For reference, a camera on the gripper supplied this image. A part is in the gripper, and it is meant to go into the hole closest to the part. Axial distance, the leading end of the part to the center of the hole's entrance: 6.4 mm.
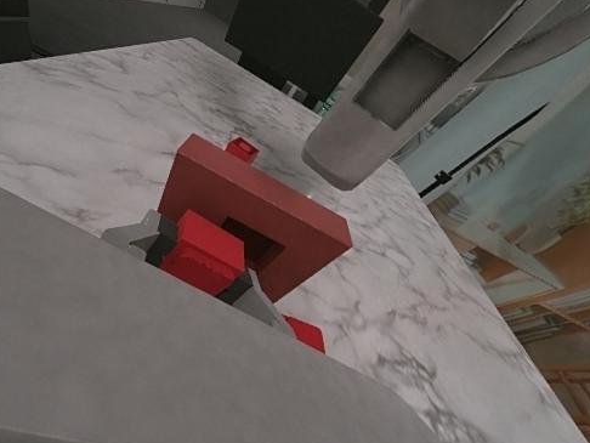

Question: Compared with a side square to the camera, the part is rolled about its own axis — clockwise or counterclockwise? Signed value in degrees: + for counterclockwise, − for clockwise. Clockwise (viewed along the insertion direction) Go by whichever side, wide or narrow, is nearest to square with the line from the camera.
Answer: -27

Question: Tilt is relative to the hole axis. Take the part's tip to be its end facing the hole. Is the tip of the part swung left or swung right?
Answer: It's swung left.

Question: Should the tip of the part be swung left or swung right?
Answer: It should be swung right.
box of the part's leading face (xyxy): [156, 208, 243, 273]
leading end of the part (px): (198, 244)
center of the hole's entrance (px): (241, 251)

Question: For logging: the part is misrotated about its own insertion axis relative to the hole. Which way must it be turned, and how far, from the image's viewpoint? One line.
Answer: counterclockwise 11 degrees
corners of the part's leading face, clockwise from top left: (188, 208), (243, 241), (206, 273), (156, 247)
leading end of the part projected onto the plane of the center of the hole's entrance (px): (202, 236)

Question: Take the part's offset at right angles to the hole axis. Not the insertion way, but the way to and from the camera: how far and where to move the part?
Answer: 1.4 mm farther from the camera
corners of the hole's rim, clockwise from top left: (227, 215), (287, 247), (251, 280), (201, 255)
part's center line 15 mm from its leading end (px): (195, 267)
